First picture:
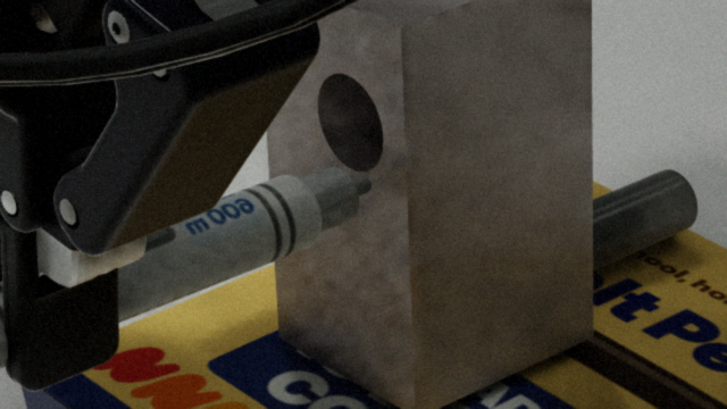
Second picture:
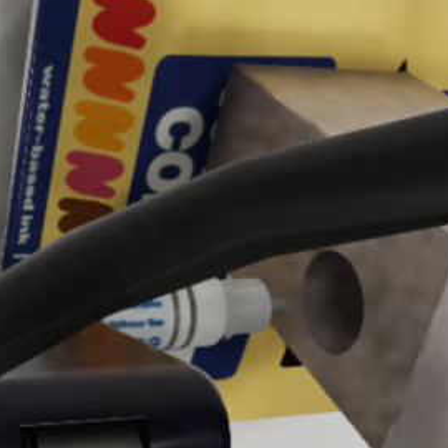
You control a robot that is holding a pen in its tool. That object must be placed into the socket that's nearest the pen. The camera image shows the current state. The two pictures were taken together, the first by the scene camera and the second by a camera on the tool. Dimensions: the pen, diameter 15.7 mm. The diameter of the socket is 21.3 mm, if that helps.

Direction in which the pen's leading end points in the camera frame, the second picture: [0.96, -0.01, 0.28]
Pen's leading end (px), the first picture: (369, 182)
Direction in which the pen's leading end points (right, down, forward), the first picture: [0.76, -0.29, 0.58]
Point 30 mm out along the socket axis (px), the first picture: (235, 166)
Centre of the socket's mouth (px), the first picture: (350, 122)
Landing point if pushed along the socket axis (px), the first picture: (375, 180)
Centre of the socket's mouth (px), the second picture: (330, 302)
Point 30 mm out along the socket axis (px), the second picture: (198, 305)
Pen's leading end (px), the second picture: (289, 303)
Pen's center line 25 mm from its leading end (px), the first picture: (275, 218)
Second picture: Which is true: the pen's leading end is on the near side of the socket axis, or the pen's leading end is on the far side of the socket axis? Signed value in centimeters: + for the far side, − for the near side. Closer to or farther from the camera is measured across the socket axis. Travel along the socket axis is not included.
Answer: 1.31
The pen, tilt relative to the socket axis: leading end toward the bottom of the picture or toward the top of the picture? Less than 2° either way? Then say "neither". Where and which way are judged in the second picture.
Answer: neither
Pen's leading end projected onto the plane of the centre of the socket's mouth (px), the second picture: (295, 303)
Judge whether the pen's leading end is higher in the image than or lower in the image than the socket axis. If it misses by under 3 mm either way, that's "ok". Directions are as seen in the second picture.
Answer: ok
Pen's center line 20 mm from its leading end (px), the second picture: (206, 308)
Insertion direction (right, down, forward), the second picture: [0.96, 0.02, 0.27]
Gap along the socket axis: 0.16 cm
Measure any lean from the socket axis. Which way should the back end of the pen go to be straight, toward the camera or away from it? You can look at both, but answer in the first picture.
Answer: Away from the camera, by 2°.
